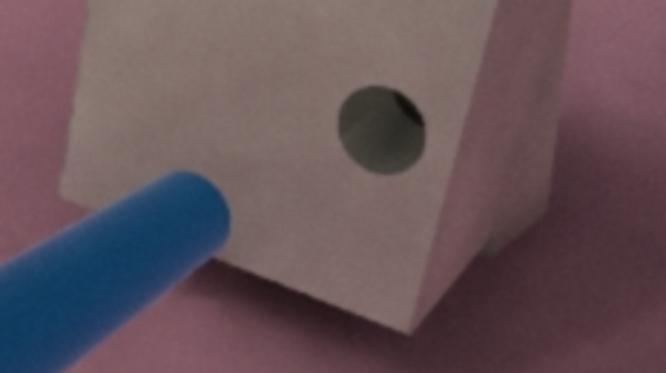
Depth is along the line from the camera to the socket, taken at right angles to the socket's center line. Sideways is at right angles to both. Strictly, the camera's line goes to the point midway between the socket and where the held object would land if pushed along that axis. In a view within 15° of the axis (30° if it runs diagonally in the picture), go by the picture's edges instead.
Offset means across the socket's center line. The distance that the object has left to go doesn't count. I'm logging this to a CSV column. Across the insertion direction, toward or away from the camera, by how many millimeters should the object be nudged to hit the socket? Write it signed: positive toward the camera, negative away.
3.1

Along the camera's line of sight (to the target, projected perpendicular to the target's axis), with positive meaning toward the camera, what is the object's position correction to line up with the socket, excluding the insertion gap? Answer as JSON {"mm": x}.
{"mm": 3.1}

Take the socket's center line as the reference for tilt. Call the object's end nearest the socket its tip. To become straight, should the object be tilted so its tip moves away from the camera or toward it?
It should be tilted so its tip moves toward the camera.

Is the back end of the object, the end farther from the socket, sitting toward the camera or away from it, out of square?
Toward the camera

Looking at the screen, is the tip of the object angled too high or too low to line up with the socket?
Too low

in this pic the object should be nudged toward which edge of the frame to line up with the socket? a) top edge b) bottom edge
b

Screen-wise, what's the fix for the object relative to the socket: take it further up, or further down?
Take it further down on the screen.

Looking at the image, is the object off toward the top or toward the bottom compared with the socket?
It's off toward the top of the image.
